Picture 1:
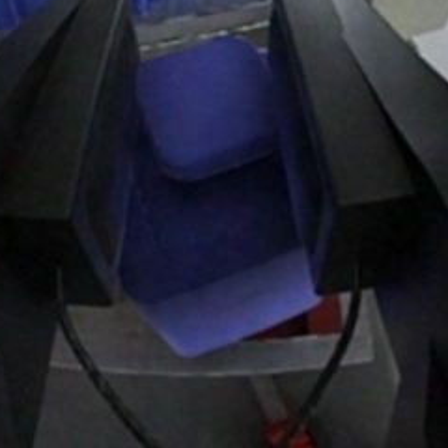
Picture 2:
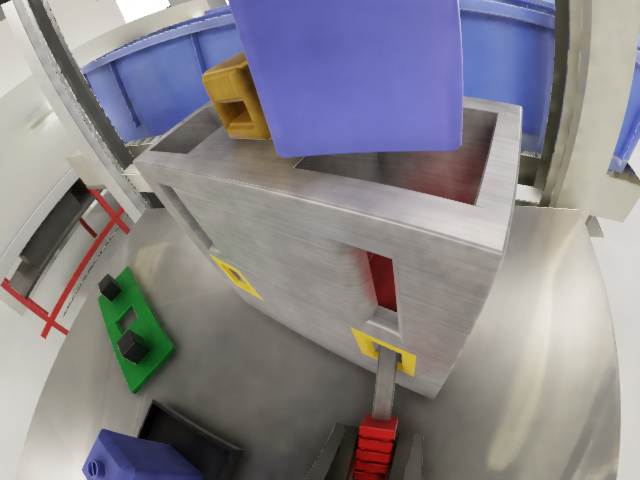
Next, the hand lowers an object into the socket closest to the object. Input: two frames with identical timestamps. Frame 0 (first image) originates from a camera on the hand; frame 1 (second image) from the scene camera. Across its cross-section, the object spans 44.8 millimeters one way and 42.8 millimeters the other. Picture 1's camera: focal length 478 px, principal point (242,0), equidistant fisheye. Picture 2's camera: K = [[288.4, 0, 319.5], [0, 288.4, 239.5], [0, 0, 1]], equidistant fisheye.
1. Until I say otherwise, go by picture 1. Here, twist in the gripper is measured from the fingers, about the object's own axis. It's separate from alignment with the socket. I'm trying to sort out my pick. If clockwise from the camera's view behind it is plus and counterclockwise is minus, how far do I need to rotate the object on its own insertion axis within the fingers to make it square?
19.5°

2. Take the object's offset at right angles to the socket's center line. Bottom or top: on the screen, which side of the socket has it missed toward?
bottom

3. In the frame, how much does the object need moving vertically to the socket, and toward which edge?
1 mm, toward the top edge

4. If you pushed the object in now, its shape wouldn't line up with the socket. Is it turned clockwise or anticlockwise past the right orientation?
It's turned anticlockwise past it.

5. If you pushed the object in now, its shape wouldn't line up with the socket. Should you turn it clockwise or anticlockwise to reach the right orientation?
Turn it clockwise.

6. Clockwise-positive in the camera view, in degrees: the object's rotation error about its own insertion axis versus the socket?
-21.2°

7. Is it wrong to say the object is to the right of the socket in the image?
Yes

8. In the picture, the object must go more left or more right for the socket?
More right

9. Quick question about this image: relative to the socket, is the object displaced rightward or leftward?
It's displaced leftward.

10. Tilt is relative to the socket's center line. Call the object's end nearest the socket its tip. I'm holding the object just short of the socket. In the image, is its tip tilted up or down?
Down
